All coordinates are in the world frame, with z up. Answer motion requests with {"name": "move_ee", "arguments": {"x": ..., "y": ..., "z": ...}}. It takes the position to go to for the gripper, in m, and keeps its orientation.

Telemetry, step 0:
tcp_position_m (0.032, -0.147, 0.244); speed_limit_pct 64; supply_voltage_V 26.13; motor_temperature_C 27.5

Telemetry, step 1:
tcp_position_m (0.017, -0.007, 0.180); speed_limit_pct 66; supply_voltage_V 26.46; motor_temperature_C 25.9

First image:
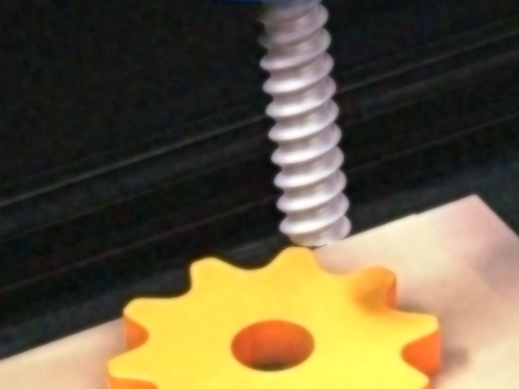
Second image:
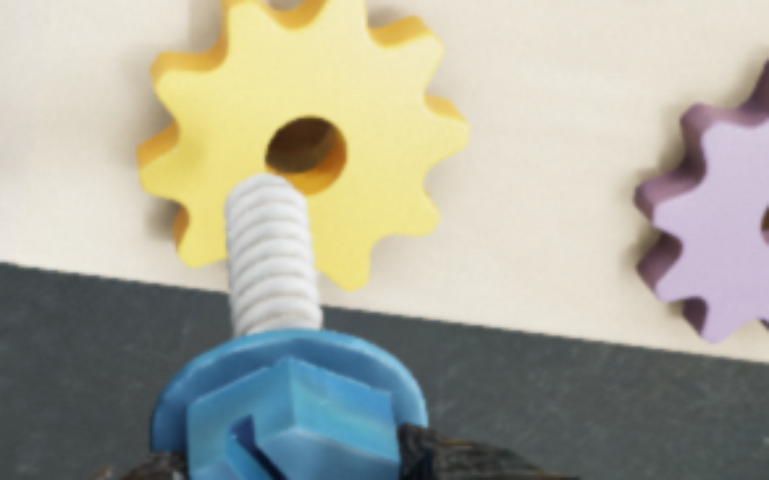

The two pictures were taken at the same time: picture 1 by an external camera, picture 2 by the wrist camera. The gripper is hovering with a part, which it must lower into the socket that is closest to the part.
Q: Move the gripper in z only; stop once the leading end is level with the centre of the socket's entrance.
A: {"name": "move_ee", "arguments": {"x": 0.017, "y": -0.007, "z": 0.163}}
